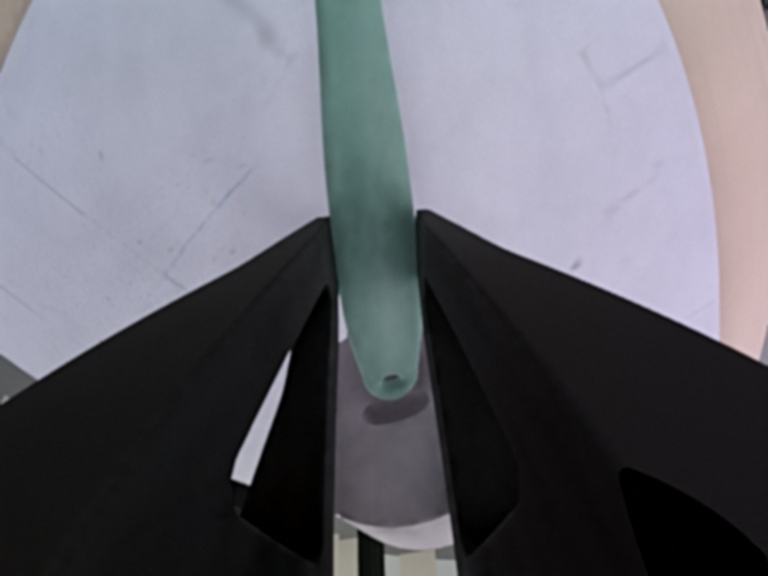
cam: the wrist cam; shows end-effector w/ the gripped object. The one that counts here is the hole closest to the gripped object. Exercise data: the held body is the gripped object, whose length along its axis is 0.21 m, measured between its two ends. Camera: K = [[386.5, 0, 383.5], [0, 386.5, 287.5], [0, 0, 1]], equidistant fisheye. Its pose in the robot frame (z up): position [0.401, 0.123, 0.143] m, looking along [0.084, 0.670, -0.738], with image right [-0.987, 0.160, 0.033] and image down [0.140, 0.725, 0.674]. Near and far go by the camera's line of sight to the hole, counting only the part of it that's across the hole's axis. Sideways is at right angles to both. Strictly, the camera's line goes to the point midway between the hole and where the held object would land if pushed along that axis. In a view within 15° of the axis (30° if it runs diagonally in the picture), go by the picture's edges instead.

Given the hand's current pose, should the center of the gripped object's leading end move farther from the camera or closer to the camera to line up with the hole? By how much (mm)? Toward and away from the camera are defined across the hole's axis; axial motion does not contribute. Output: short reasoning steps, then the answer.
Leading end at [392, 397], hole at [395, 407]
Gap along the axis ≈ 2.3 mm
Pushed straight in, it lands at [394, 401]
Its miss has a component of 6.0 px farther from the camera
Scale that way ≈ 2.93 px/mm
Offset = 6.0 / 2.93 = 2.0 mm
So: closer, 2.0 mm

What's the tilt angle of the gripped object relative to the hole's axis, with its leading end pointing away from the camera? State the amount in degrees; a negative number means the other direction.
-7

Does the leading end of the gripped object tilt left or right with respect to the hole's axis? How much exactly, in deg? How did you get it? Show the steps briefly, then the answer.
Leading end at [392, 397]
50 mm back along its center line: [374, 232]
If it were straight, that would be at [327, 264]
The difference has a component of 57.9 px right
At about 5.01 px/mm, that's 57.9 / 5.01 = 11.6 mm
Its back end leans asin(11.6 / 50) = 13° that way, so its leading end points left
So: left, 13 deg

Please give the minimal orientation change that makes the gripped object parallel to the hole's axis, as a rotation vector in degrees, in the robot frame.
[-11, -1, 10]

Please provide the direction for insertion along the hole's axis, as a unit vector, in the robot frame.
[-0.11, 0.99, 0.00]

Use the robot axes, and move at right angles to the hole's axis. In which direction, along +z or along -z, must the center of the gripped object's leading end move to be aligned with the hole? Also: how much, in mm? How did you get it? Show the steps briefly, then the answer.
Move right ≈ -0.7 mm, along [-0.93, -0.10, -0.34]
Move farther from the camera ≈ -2.1 mm, along [0.34, 0.04, -0.94]
z: -0.7 × -0.34 + -2.1 × -0.94 = 2.2 mm
So: +z, 2.2 mm

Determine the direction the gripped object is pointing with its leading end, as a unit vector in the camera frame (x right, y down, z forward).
[0.09, 0.85, 0.52]

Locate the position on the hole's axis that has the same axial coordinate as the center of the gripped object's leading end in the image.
[393, 403]

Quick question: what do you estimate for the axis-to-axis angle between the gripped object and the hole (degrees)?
15 deg
